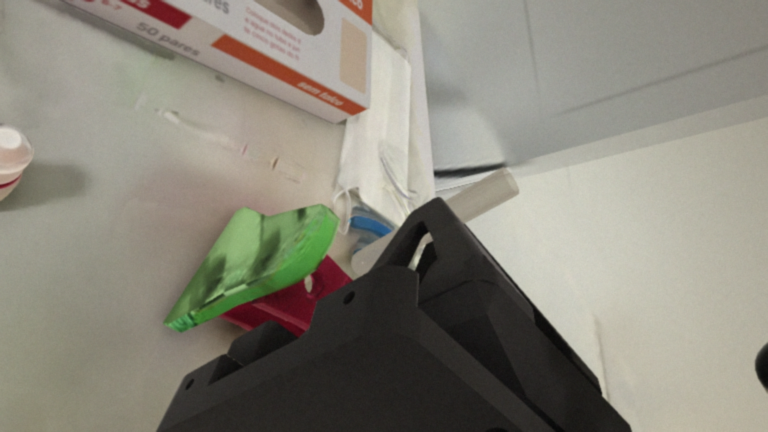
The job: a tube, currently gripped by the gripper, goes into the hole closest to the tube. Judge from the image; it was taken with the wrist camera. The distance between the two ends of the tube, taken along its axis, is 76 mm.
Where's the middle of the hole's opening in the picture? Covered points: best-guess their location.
(314, 281)

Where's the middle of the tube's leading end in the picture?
(354, 267)

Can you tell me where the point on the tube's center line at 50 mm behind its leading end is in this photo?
(450, 214)

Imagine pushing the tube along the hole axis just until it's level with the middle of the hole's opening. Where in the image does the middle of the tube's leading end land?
(299, 276)

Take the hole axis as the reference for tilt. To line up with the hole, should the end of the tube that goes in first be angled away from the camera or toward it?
away

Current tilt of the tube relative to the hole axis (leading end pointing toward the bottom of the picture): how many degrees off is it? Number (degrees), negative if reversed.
17

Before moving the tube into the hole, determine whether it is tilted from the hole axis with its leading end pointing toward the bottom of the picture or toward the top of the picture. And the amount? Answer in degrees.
Down, 17 deg

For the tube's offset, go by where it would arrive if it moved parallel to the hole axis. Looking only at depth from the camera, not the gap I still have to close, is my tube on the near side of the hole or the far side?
It's on the near side.

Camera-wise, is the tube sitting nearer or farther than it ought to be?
nearer

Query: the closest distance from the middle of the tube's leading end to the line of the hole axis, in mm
10 mm
